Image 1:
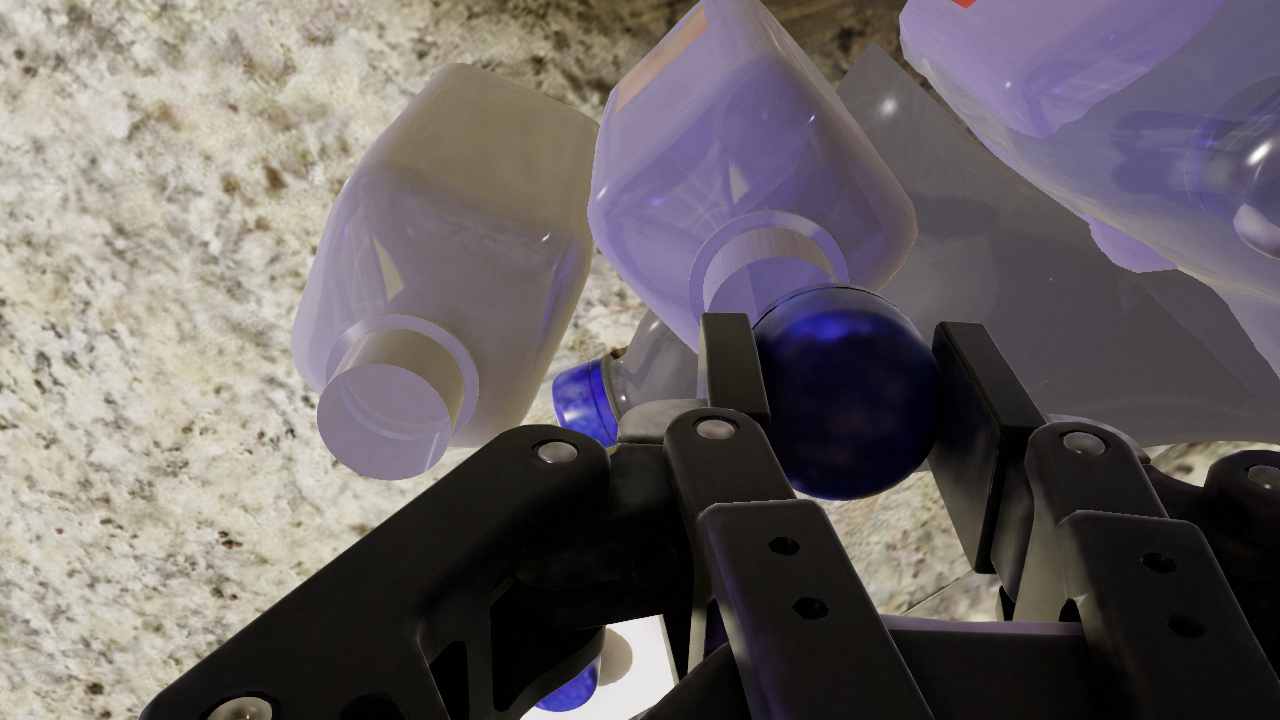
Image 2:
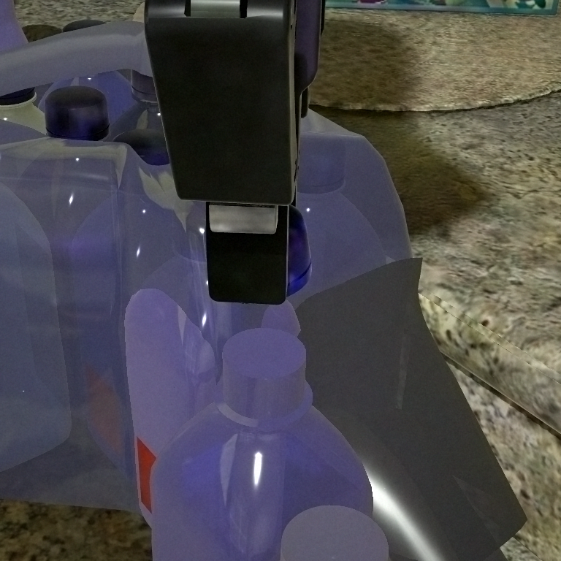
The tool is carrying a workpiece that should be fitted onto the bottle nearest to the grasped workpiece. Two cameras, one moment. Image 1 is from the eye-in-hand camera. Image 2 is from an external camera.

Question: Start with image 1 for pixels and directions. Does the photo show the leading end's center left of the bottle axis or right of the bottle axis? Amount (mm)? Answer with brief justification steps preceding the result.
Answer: Leading end at (828, 373), bottle at (777, 323)
Gap along the axis ≈ 24.6 mm
Pushed straight on, it lands at (808, 312)
Its miss has a component of 32.6 px right
Scale that way ≈ 5.52 px/mm
Offset = 32.6 / 5.52 = 5.9 mm
Final answer: right, 5.9 mm
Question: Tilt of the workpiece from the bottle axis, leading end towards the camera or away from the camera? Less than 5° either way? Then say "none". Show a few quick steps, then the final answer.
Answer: If it were straight, the workpiece would be seen about 28° from end-on
It's seen about 20° from end-on
Its tail end leans 28 - 20 = 8° towards the camera, so its leading end points away from the camera
Final answer: away
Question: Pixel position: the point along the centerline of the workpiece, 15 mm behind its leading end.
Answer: (842, 405)
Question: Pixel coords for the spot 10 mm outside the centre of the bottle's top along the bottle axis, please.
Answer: (783, 346)
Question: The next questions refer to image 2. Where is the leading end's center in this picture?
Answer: (260, 274)
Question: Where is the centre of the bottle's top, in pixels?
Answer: (264, 352)
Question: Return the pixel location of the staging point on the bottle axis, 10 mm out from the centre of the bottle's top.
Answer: (265, 325)
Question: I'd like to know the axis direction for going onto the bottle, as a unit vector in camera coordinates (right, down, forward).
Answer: [-0.04, 0.84, 0.54]
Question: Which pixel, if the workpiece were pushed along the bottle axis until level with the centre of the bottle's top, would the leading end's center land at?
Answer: (258, 341)
